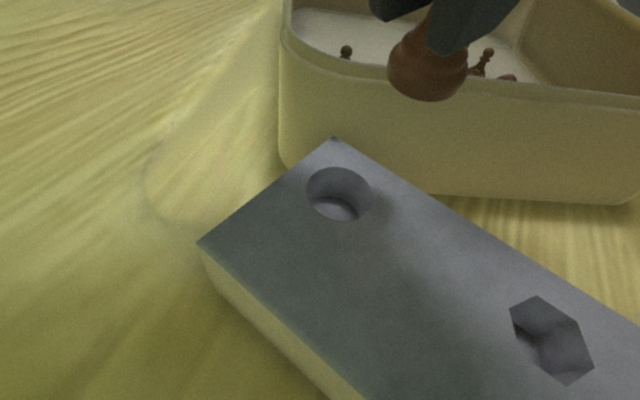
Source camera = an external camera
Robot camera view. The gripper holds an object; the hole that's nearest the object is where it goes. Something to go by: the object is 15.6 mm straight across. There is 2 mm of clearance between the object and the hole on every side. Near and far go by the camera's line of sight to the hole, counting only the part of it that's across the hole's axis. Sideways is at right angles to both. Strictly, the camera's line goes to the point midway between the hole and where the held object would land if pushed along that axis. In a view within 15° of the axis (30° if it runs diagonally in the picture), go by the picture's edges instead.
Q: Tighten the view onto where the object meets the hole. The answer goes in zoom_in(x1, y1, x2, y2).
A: zoom_in(270, 30, 530, 290)
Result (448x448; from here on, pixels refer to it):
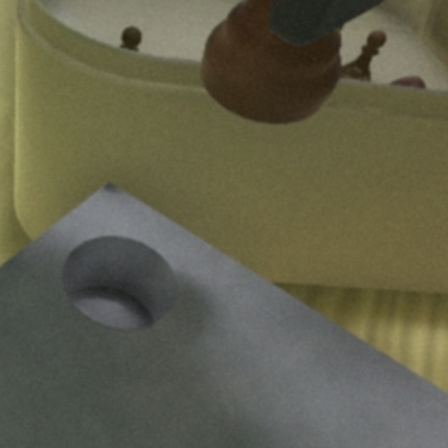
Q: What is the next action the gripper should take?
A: Swing the object's top 2° right and 8° away from the camera, pivoting on its leading end. Move the object 8.7 mm left and 7.6 mm towards the camera. Then guide it straight in.
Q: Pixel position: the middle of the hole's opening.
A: (120, 279)
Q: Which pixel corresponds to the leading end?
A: (262, 82)
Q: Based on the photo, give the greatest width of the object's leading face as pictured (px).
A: 131 px
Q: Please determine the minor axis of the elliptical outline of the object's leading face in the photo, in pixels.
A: 79 px
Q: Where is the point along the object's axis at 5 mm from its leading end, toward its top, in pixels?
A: (278, 43)
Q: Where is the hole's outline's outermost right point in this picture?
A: (176, 299)
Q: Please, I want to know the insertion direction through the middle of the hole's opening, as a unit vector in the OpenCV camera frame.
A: [-0.14, 0.60, 0.79]
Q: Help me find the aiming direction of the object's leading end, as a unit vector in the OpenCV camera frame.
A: [-0.06, 0.51, 0.86]
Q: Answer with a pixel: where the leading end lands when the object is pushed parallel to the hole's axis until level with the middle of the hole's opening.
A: (180, 265)
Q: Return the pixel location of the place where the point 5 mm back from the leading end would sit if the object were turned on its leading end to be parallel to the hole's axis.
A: (280, 40)
